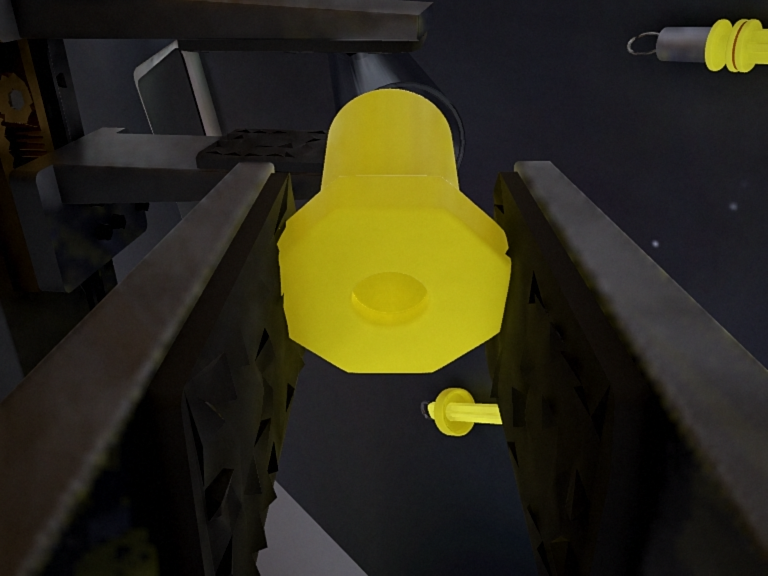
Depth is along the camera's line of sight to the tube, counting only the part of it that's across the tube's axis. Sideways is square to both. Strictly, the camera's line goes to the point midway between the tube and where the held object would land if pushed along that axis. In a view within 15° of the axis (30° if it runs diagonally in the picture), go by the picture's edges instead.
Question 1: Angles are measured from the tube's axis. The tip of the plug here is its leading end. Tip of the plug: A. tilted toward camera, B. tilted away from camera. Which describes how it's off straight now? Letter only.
A
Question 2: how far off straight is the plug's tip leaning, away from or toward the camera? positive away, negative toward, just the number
-14.0°
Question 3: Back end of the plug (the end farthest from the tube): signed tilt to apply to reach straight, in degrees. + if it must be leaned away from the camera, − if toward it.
-14.0°
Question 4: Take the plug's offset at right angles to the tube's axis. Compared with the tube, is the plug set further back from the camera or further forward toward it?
Further forward
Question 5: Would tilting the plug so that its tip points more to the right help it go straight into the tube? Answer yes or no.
no
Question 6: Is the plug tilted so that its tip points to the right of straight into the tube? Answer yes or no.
yes
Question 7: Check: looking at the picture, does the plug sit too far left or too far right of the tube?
Too far left
